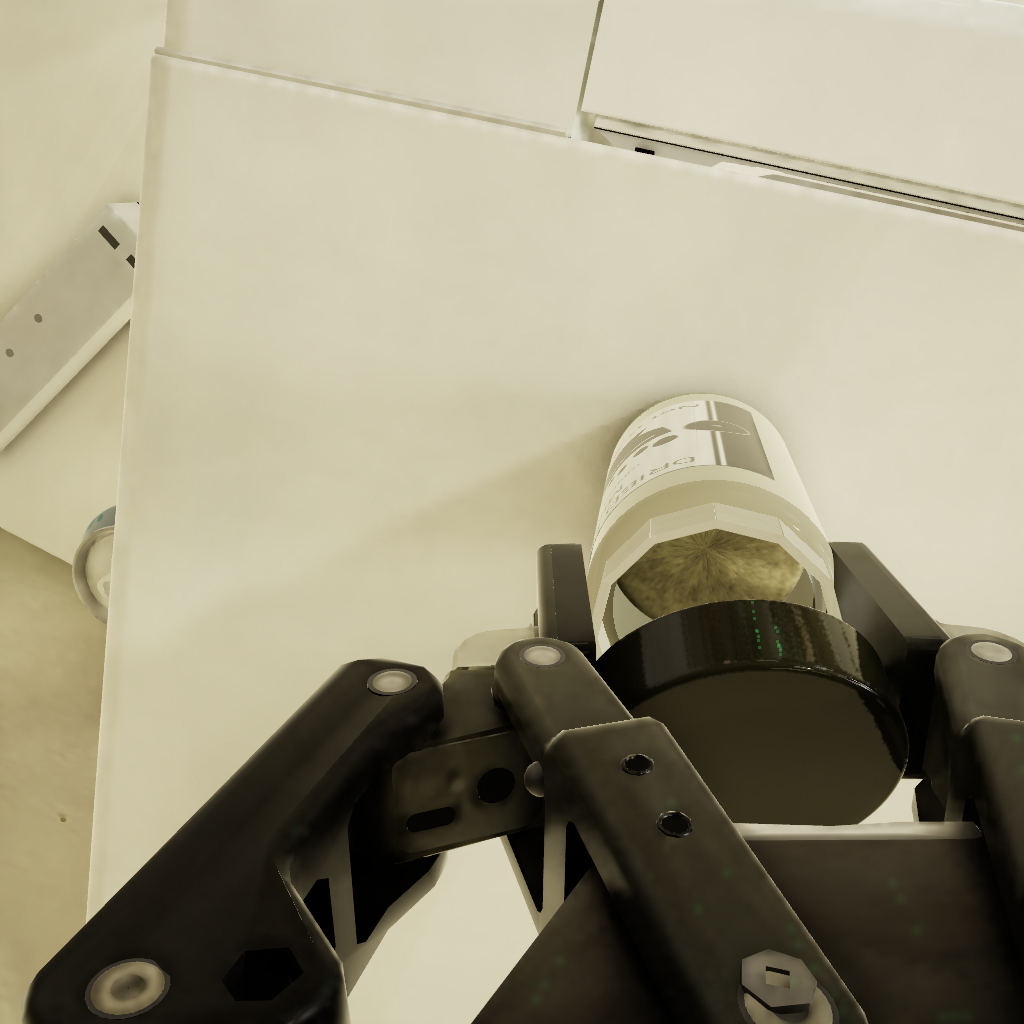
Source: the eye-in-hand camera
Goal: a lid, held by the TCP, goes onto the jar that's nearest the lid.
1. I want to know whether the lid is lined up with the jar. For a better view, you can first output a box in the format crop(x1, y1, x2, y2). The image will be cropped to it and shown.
crop(440, 340, 990, 890)
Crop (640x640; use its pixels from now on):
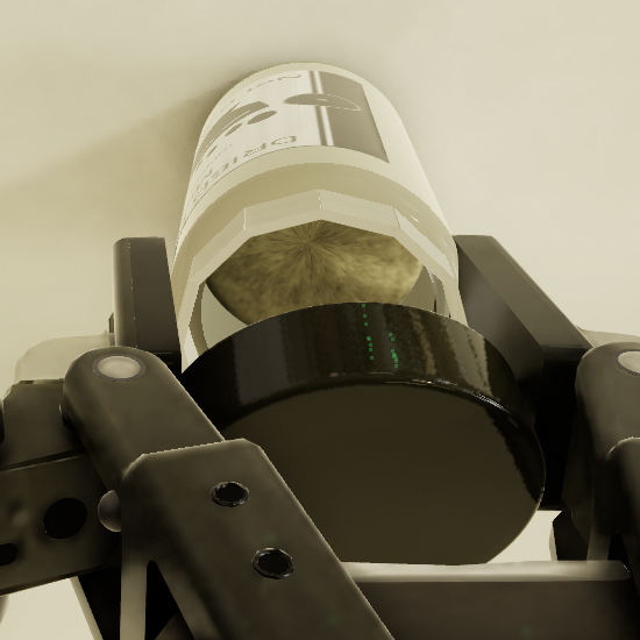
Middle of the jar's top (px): (320, 349)
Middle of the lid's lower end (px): (335, 428)
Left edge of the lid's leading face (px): (158, 451)
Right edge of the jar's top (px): (472, 336)
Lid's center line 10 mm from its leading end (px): (349, 495)
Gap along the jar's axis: 10.7 mm
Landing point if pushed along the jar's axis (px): (330, 388)
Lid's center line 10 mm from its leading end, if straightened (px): (340, 470)
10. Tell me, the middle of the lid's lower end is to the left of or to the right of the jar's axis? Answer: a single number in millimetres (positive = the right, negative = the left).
0.8
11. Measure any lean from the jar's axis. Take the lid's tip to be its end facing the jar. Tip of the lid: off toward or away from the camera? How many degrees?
Toward, 23°
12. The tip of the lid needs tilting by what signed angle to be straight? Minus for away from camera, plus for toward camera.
-23°
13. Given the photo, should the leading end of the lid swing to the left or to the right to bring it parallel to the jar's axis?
Right
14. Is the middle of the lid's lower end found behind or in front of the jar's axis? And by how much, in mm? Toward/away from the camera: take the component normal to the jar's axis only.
5.9 mm behind
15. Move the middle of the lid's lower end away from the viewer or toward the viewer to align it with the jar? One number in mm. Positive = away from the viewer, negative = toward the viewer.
-5.9
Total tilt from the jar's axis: 23 degrees
